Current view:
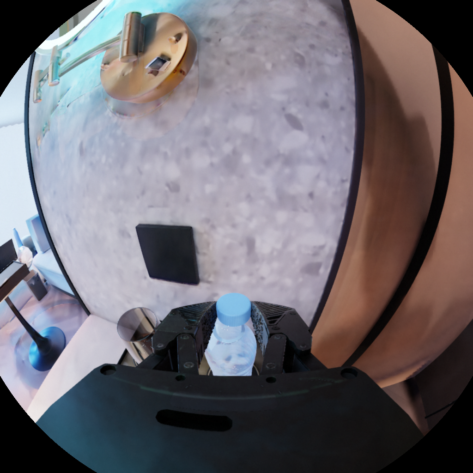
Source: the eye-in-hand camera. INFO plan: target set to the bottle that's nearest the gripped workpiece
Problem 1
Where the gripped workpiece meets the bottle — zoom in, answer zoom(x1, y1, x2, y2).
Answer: zoom(190, 260, 290, 360)
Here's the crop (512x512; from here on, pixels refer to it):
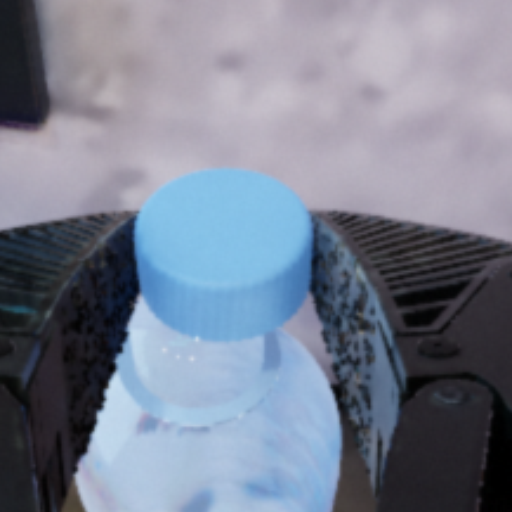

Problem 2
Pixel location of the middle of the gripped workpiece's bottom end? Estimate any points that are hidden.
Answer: (225, 277)

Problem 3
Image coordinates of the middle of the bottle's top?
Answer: (196, 325)

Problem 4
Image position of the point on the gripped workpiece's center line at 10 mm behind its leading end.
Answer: (223, 238)

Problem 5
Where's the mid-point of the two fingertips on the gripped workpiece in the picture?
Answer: (225, 245)

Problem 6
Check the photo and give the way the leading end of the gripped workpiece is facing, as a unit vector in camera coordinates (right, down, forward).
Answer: [0.02, 0.92, 0.40]

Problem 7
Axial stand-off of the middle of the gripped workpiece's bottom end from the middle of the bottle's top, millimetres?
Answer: 14.5 mm

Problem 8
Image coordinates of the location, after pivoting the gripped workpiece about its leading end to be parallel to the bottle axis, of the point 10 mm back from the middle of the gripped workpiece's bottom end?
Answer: (223, 241)

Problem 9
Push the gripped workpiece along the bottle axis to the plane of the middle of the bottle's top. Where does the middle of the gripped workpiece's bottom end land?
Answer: (226, 324)

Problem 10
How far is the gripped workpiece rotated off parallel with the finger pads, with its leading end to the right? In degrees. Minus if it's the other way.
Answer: 0

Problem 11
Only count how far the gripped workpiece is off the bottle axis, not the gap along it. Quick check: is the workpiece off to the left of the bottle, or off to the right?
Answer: It's off to the right.

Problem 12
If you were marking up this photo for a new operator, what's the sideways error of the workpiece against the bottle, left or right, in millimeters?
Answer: Right, 5.7 mm

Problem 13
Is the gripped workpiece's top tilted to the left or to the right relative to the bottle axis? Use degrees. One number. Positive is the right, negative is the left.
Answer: 0

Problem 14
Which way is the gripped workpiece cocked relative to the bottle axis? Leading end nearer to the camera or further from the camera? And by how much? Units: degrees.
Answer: 4° nearer

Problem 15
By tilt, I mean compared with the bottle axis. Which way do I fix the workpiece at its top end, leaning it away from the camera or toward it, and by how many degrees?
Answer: Toward the camera, 4°
